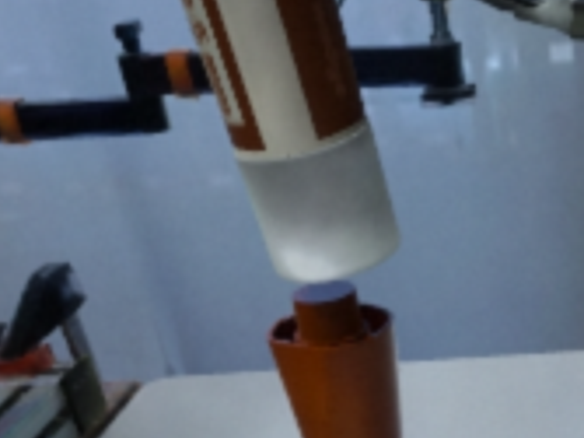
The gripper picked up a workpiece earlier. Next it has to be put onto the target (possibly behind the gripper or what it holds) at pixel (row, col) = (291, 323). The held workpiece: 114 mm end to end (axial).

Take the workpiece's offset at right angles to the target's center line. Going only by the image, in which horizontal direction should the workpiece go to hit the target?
Leftward
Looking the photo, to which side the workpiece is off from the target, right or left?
Right
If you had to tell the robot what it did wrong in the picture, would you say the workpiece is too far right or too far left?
I'd say it's too far right.
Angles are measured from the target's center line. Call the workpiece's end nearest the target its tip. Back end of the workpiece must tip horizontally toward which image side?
Right
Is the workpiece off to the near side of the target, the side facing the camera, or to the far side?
near
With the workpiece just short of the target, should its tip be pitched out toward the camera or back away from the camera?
Out toward the camera
